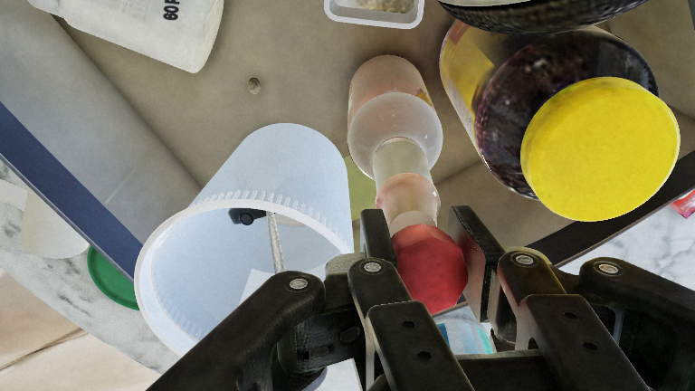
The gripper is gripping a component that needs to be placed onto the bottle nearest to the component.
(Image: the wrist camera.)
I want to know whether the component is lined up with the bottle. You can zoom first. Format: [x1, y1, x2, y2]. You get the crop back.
[330, 170, 530, 370]
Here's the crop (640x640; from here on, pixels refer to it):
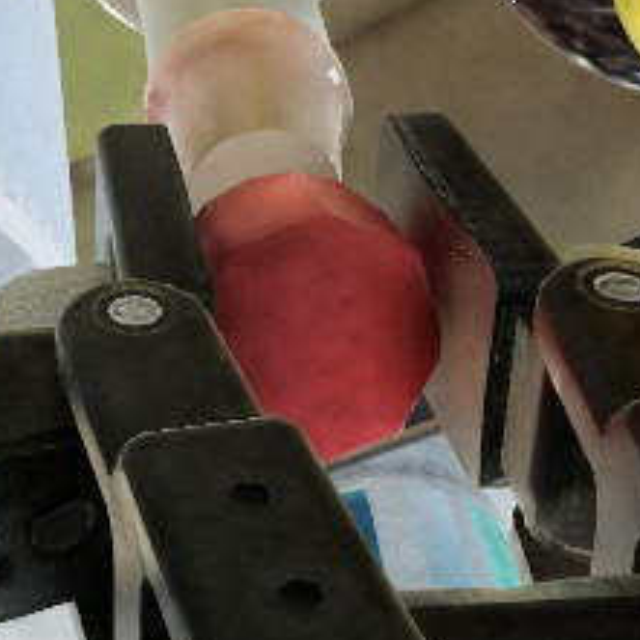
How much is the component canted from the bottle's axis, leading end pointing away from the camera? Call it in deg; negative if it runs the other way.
13
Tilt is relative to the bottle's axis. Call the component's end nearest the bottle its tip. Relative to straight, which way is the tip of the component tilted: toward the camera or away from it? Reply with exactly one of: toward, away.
away
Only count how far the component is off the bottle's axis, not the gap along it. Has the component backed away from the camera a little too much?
No
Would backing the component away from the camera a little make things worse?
No
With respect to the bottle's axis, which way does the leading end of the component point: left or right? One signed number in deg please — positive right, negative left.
-8
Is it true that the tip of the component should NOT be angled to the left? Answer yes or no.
yes
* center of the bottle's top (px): (263, 195)
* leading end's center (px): (283, 287)
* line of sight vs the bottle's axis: 33°
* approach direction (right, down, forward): [0.01, -0.48, 0.88]
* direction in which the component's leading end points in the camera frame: [-0.07, -0.24, 0.97]
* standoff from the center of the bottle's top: 25.2 mm
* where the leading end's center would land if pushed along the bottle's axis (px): (259, 157)
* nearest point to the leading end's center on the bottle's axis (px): (288, 329)
